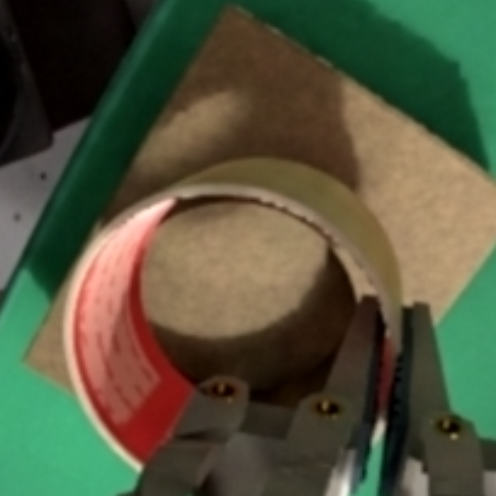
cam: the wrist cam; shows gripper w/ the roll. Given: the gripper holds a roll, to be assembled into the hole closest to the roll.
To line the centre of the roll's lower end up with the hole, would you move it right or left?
left
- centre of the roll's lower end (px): (263, 296)
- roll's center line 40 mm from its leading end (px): (231, 345)
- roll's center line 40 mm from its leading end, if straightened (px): (255, 357)
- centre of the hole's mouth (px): (234, 324)
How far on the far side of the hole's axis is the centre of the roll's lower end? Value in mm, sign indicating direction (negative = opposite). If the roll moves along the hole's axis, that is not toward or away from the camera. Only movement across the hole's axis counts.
-21.4
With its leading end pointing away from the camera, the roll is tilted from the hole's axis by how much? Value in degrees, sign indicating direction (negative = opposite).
3
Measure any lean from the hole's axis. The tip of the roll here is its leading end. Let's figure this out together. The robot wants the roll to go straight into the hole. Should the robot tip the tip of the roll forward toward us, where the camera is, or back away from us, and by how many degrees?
Forward toward us, 3 degrees.
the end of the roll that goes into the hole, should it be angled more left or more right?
left
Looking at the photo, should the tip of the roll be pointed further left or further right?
It should be pointed further left.
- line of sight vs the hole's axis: 24°
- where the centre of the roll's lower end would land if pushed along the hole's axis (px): (267, 268)
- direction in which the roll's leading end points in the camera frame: [0.25, -0.22, 0.94]
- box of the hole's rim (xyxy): [113, 203, 358, 428]
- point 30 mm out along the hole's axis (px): (225, 364)
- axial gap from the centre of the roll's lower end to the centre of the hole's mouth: 24.3 mm
